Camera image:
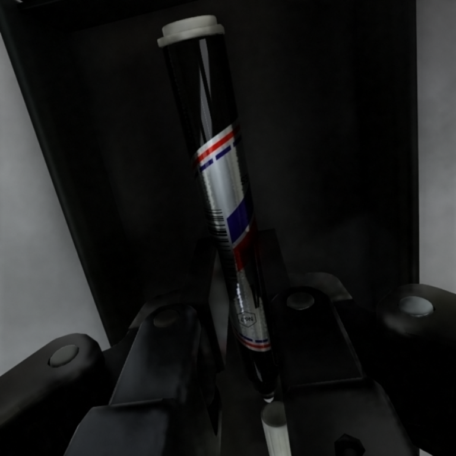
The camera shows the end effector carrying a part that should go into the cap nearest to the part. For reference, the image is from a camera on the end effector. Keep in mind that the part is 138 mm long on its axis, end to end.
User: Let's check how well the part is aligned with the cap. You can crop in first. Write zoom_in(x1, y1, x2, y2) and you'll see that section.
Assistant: zoom_in(230, 330, 350, 450)
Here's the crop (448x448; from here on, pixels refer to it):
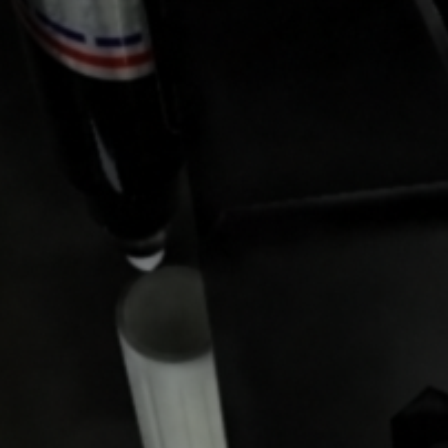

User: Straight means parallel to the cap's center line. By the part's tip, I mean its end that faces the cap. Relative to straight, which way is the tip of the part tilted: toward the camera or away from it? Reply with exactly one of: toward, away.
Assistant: away

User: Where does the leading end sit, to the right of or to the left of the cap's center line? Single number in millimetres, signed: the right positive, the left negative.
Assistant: -2

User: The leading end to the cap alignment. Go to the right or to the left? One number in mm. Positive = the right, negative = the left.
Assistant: 2

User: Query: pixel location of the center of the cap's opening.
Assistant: (173, 308)

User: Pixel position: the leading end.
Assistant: (148, 264)

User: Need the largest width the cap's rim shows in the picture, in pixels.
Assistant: 101

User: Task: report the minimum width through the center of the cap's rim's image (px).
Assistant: 87

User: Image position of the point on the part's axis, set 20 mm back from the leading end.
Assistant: (122, 145)

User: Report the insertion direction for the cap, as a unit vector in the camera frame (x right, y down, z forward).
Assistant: [0.19, 0.93, 0.30]

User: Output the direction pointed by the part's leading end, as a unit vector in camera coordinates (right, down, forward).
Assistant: [0.19, 0.87, 0.45]

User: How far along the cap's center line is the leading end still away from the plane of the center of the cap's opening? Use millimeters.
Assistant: 7 mm

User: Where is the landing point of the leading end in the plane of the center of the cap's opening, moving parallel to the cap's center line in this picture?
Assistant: (157, 312)
